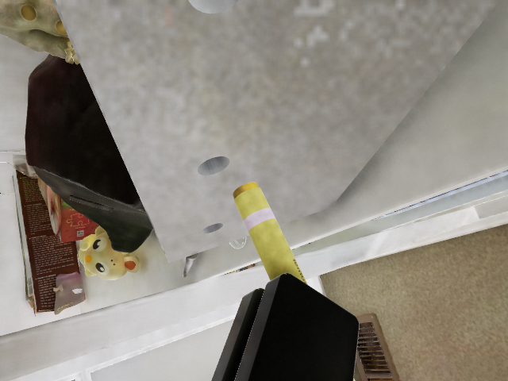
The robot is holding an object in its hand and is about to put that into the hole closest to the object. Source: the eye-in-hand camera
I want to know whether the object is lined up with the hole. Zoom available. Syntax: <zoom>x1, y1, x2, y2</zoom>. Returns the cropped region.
<zoom>150, 80, 370, 300</zoom>
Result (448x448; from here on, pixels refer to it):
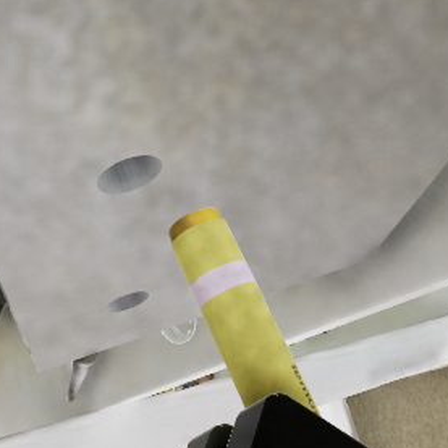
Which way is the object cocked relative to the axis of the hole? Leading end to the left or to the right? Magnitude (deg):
left, 3 degrees
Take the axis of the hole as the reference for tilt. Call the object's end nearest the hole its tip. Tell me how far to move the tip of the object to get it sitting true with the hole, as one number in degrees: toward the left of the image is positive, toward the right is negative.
-3°
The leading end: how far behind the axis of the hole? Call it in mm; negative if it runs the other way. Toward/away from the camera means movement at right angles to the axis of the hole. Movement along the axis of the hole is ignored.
0.0
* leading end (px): (192, 221)
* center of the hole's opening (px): (129, 175)
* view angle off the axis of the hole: 63 degrees
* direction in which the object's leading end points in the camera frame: [-0.41, -0.85, 0.32]
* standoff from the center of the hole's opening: 9.5 mm
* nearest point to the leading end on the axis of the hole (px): (153, 236)
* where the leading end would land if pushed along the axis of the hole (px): (167, 160)
